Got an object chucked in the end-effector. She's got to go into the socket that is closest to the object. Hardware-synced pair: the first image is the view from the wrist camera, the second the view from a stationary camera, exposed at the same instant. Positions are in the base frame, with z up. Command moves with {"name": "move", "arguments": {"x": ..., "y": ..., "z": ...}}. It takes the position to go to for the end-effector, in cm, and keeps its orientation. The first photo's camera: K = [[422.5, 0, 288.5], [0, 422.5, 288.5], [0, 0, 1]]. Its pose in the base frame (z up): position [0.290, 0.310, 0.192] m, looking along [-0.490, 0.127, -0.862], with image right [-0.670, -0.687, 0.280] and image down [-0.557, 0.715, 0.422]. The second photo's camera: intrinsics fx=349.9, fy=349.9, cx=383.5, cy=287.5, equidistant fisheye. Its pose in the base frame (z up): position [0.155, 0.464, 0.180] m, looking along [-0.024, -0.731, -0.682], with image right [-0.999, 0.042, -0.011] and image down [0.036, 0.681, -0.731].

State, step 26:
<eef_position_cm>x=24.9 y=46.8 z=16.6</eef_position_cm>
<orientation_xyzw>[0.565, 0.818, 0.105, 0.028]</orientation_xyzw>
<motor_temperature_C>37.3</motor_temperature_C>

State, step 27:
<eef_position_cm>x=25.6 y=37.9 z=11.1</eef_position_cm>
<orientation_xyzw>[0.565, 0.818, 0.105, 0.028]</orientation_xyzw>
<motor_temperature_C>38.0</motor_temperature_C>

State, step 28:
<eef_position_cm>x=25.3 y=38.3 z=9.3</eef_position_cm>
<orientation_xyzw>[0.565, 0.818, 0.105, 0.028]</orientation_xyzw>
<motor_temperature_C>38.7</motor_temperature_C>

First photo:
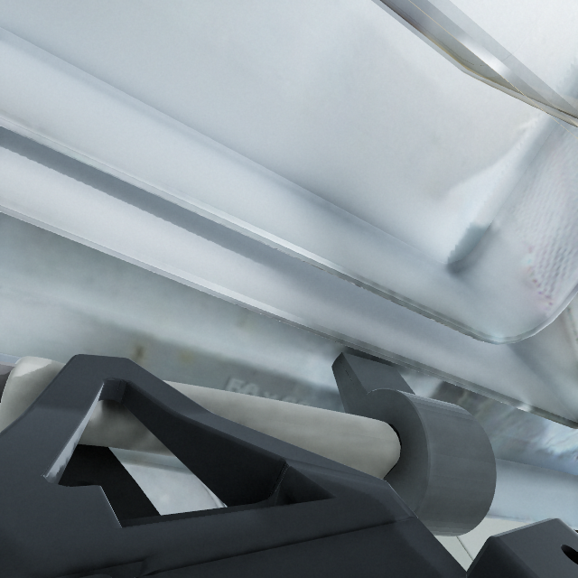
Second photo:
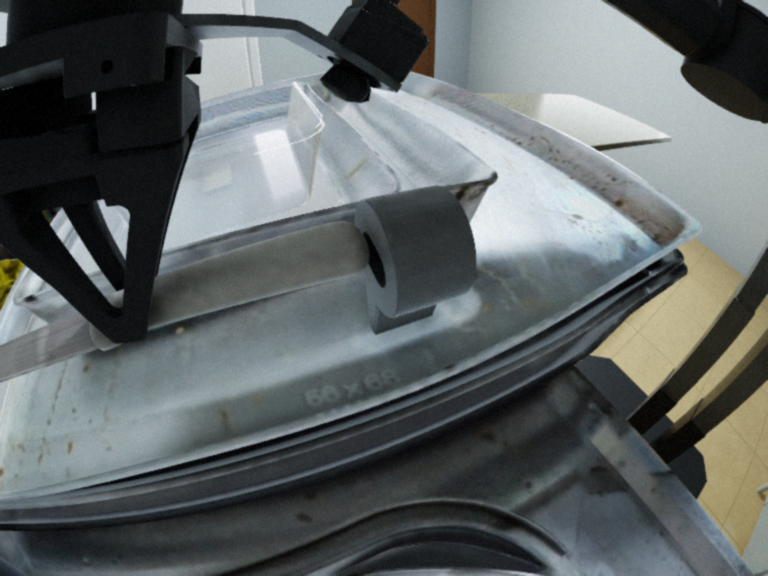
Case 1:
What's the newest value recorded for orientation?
[0.565, 0.818, 0.105, 0.028]
